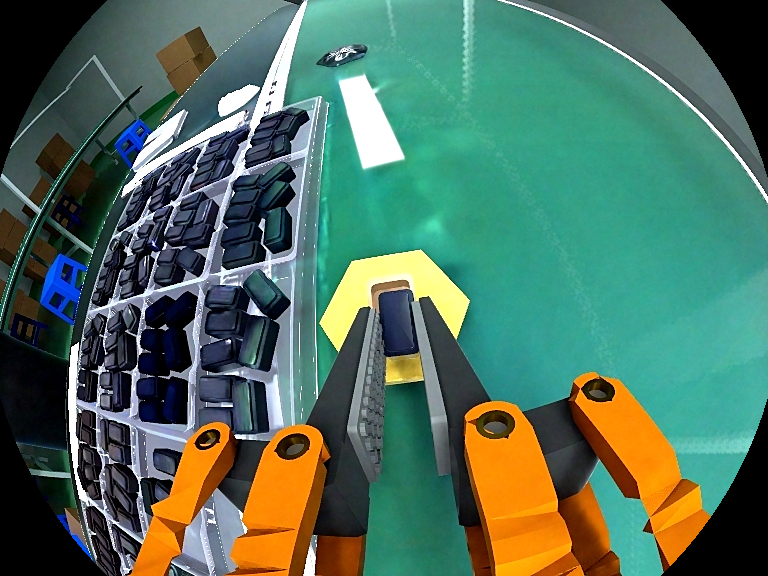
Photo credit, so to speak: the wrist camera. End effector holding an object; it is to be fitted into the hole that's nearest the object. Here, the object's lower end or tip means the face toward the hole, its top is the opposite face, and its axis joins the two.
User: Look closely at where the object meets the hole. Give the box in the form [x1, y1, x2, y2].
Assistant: [290, 240, 480, 430]
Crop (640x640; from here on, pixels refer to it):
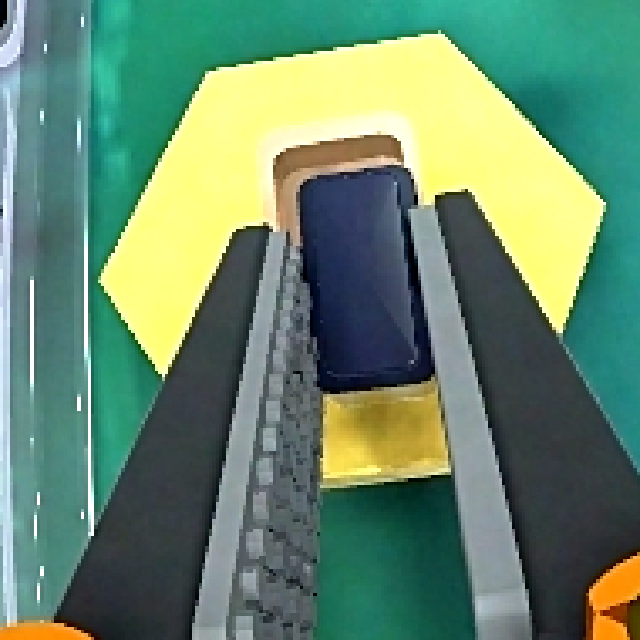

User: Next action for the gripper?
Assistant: Move the object 9 mm away from the viewer. Then slide it straight in.
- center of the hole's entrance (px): (348, 243)
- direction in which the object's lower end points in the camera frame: [0.16, 0.40, 0.90]
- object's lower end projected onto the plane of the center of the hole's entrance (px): (375, 302)
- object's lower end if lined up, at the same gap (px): (346, 240)
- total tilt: 1°
